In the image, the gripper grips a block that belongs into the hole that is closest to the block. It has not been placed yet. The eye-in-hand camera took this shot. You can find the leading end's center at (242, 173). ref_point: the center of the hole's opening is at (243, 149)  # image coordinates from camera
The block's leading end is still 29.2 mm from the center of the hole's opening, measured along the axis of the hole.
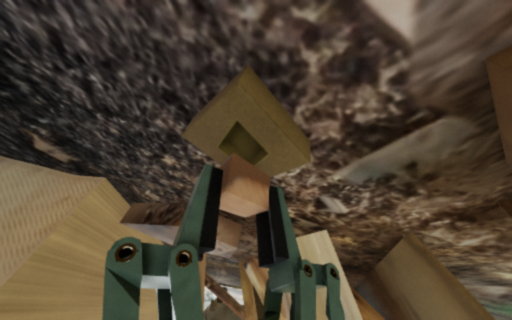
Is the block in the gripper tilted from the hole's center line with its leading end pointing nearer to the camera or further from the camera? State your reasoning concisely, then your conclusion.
Leading end at (242, 173)
20 mm back along its center line: (238, 198)
If it were straight, that would be at (235, 196)
The difference has a component of 1.9 px further from the camera
At about 0.67 px/mm, that's 1.9 / 0.67 = 2.8 mm
Its rear end leans asin(2.8 / 20) = 8° that way, so its leading end points nearer to the camera
=> Nearer
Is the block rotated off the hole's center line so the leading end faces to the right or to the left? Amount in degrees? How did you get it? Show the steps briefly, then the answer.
Leading end at (242, 173)
20 mm back along its center line: (238, 198)
If it were straight, that would be at (235, 196)
The difference has a component of 3.5 px to the right
At about 1.42 px/mm, that's 3.5 / 1.42 = 2.5 mm
Its rear end leans asin(2.5 / 20) = 7° that way, so its leading end points to the left
=> 7° left
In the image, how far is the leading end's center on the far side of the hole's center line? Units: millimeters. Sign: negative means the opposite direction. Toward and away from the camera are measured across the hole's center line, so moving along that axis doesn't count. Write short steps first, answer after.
Leading end at (242, 173), hole at (243, 149)
Gap along the axis ≈ 29.2 mm
Pushed straight in, it lands at (249, 147)
Its miss has a component of 3.3 px nearer to the camera
Scale that way ≈ 0.77 px/mm
Offset = 3.3 / 0.77 = 4.3 mm
=> -4.3
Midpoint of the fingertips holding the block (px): (240, 185)
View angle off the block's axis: 63°
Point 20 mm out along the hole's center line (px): (237, 166)
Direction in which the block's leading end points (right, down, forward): [0.09, -0.84, 0.53]
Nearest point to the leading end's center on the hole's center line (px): (234, 175)
